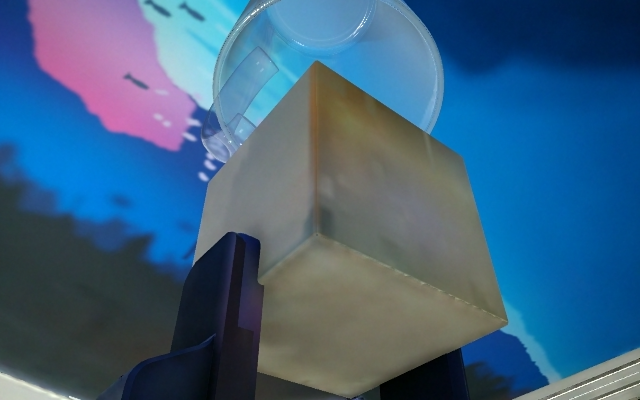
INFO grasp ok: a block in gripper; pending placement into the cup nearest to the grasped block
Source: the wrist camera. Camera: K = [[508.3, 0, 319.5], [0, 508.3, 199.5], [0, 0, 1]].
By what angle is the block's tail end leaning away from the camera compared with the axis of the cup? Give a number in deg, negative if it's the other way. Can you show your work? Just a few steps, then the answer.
Leading end at (332, 169)
50 mm back along its center line: (339, 336)
If it were straight, that would be at (343, 317)
The difference has a component of 20.8 px away from the camera
At about 2.94 px/mm, that's 20.8 / 2.94 = 7.1 mm
Its tail end leans asin(7.1 / 50) = 8° that way, so its leading end points towards the camera
=> 8
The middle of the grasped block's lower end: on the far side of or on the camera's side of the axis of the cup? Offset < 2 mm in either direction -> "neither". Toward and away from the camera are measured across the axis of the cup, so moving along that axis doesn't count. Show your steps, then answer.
Leading end at (332, 169), cup at (328, 102)
Gap along the axis ≈ 64.4 mm
Pushed straight in, it lands at (325, 67)
Its miss has a component of 35.8 px towards the camera
Scale that way ≈ 2.38 px/mm
Offset = 35.8 / 2.38 = 15.0 mm
=> Camera's side
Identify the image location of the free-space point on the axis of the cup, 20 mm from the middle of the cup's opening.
(330, 129)
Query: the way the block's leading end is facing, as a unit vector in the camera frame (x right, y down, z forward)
[-0.01, -0.74, 0.67]
